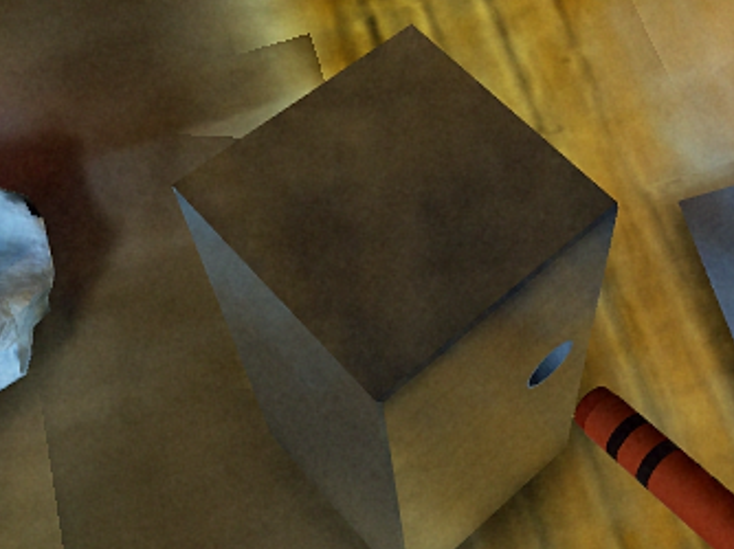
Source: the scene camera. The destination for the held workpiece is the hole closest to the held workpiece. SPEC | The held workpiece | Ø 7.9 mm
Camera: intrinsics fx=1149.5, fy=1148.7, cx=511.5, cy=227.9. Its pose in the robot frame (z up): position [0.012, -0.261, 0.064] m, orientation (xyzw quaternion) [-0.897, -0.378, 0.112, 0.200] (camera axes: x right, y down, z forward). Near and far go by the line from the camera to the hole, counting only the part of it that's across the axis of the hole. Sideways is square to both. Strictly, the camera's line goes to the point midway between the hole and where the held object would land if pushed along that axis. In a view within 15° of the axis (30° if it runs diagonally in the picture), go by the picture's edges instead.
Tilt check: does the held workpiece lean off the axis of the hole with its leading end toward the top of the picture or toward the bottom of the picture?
down
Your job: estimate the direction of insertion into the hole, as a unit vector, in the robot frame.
[-1.00, 0.00, 0.00]
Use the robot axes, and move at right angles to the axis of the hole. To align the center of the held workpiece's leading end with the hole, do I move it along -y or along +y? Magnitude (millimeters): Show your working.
Move toward the bottom of the picture ≈ -0.1 mm, along [0.00, -0.97, -0.23]
Move to the far side ≈ 0.3 mm, along [0.00, 0.23, -0.97]
y: -0.1 × -0.97 + 0.3 × 0.23 = 0.2 mm
Answer: +y, 0.2 mm
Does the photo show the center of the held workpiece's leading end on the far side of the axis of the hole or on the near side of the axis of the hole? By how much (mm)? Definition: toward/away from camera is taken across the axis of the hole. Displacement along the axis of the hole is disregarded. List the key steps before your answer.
Leading end at x=589, y=403, hole at x=550, y=364
Gap along the axis ≈ 9.1 mm
Pushed straight in, it lands at x=549, y=364
Its miss has a component of 0.4 px to the near side
Scale that way ≈ 1.58 px/mm
Offset = 0.4 / 1.58 = 0.3 mm
Answer: near side, 0.3 mm
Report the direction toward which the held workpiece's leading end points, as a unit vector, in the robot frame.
[-0.97, 0.02, -0.25]
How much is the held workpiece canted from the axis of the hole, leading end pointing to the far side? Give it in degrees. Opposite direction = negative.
15
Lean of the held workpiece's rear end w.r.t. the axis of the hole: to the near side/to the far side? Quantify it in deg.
near side, 15°
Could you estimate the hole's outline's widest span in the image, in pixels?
58 px
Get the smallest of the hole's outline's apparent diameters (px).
15 px
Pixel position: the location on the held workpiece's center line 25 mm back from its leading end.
x=706, y=506
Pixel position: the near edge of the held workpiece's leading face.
x=581, y=396
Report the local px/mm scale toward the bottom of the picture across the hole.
6.2
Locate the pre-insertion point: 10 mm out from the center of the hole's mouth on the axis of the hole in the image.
x=594, y=407
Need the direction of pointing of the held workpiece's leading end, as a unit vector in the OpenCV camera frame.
[-0.64, -0.51, 0.57]
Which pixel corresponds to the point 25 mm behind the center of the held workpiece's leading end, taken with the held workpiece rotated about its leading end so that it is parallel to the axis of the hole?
x=708, y=518
